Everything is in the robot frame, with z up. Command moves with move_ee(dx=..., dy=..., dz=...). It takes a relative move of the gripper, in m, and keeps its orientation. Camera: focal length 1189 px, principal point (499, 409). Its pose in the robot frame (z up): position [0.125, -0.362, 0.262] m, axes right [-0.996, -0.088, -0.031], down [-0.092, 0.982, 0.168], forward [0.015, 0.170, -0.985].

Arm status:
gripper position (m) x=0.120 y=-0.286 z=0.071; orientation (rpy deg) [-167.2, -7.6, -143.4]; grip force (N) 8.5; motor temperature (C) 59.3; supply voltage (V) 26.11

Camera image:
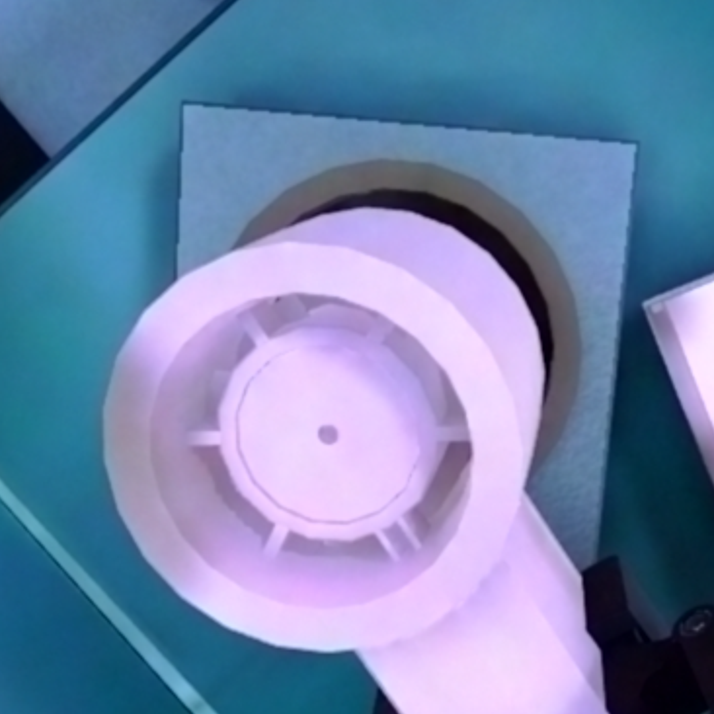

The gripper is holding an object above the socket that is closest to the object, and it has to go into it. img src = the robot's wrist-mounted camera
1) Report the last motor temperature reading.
59.3 C
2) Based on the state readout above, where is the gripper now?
x=0.120 y=-0.286 z=0.071
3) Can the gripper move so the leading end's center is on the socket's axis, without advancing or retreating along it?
move_ee(dx=0.001, dy=-0.001, dz=0.000)
